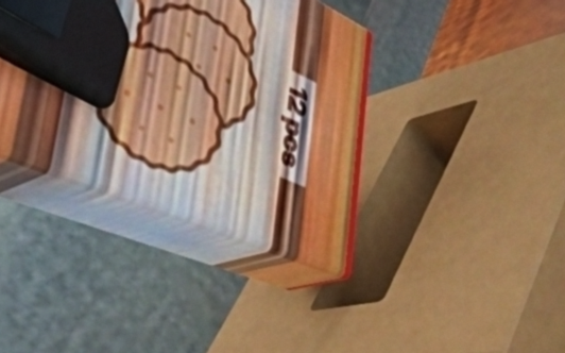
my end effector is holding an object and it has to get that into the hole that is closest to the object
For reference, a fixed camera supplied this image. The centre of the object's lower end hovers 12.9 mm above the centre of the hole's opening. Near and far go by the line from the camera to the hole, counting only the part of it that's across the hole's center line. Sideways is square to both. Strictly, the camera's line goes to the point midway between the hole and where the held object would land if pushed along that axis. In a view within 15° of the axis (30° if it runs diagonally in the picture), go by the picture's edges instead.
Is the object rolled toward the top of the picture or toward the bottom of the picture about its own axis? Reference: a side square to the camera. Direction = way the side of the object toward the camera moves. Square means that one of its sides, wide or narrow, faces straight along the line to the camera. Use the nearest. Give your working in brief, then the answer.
Across its bottom, its midline runs from [320, 286] to [343, 43]
Square to the camera, that would run from [279, 279] to [386, 39]
So it's rolled about 29° toward the top of the picture
Answer: up
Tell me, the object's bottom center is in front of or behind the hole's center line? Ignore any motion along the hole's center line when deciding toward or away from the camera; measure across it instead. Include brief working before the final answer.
Bottom at [332, 160], hole at [396, 201]
Gap along the axis ≈ 12.9 mm
Pushed straight in, it lands at [373, 207]
Its miss has a component of 10.9 px away from the viewer
Scale that way ≈ 2.5 px/mm
Offset = 10.9 / 2.5 = 4.4 mm
Answer: behind
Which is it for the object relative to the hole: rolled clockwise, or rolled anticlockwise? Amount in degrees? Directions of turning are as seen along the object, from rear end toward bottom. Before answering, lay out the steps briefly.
Across its bottom, its midline runs from [320, 286] to [343, 43]
Matched to the hole, that would run from [317, 286] to [346, 42]
So it's rolled about 2° anticlockwise
Answer: 2° anticlockwise
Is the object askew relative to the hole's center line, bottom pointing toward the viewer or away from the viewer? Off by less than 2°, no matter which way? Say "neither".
away
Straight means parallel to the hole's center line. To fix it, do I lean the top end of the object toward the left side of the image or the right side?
Right side
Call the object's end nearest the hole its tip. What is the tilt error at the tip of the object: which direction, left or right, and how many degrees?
Right, 19°
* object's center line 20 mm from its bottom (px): [247, 122]
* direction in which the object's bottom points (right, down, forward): [0.69, 0.27, 0.68]
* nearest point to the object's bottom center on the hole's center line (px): [355, 153]
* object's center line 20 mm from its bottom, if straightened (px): [262, 81]
